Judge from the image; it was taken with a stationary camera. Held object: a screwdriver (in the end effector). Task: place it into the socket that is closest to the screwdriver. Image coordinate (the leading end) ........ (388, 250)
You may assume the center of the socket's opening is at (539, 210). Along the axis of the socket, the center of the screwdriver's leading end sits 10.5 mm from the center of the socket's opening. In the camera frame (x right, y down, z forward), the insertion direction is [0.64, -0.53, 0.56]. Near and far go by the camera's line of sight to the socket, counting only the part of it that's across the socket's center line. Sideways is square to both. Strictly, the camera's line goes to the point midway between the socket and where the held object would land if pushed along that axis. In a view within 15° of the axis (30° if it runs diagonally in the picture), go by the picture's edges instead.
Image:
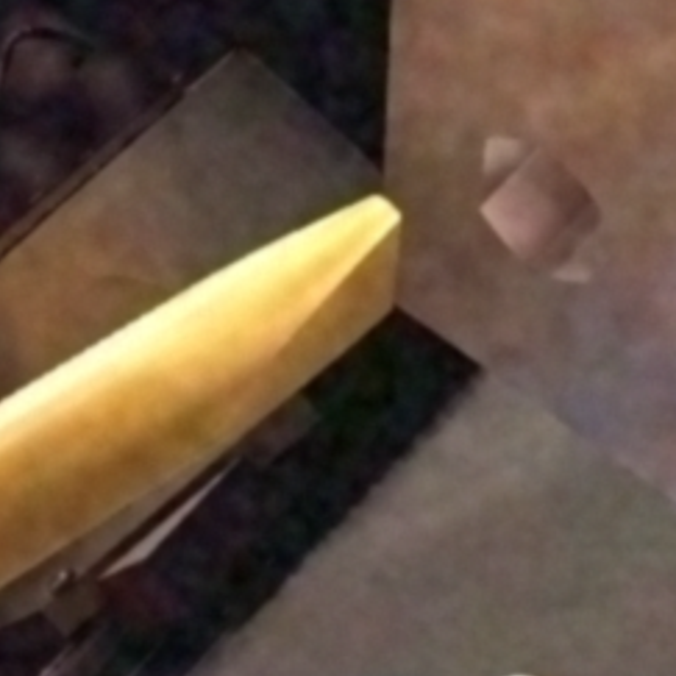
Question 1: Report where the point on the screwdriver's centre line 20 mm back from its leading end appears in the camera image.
(188, 375)
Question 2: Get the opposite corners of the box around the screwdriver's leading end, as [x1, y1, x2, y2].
[371, 188, 406, 310]
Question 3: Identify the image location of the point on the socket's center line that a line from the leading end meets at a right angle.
(462, 292)
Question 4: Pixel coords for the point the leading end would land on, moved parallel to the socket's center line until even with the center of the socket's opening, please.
(465, 172)
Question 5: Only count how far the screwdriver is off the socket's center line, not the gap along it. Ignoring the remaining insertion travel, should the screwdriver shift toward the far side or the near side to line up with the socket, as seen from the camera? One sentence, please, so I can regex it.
It should shift toward the near side.
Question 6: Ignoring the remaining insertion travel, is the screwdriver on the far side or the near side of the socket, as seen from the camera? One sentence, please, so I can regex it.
It is on the far side.
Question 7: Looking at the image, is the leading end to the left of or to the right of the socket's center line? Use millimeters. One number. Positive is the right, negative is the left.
-6.5
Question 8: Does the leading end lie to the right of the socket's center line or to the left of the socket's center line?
Left
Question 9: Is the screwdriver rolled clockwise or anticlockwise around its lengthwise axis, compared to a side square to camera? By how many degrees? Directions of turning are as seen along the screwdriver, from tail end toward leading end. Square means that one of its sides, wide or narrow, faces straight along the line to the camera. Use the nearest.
29° anticlockwise
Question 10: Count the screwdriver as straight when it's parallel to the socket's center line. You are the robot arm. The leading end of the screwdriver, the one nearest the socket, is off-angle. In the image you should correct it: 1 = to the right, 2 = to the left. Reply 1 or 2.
2
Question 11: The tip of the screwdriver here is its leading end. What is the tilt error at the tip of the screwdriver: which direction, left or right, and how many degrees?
Right, 12°
